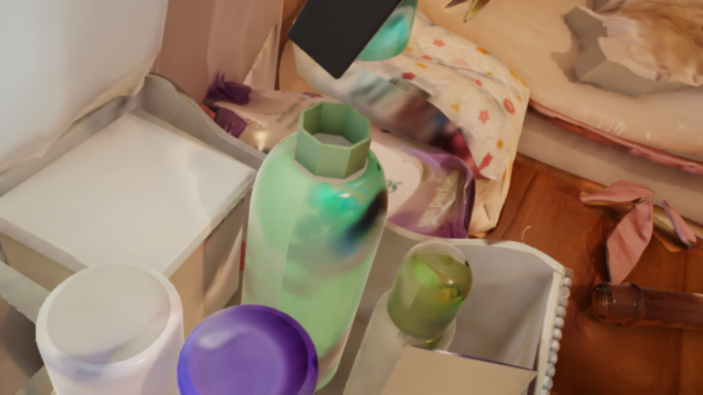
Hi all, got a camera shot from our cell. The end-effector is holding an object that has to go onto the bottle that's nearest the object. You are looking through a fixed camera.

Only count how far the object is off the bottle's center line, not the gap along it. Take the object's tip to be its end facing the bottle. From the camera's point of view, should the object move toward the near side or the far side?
Toward the near side.
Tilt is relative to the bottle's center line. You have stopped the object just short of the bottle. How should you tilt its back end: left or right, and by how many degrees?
Right, 4°
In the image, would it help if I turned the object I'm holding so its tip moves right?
No
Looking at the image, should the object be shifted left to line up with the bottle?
Yes
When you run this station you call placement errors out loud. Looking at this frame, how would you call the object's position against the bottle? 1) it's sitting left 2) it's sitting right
2
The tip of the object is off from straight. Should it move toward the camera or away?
toward
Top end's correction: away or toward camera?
away
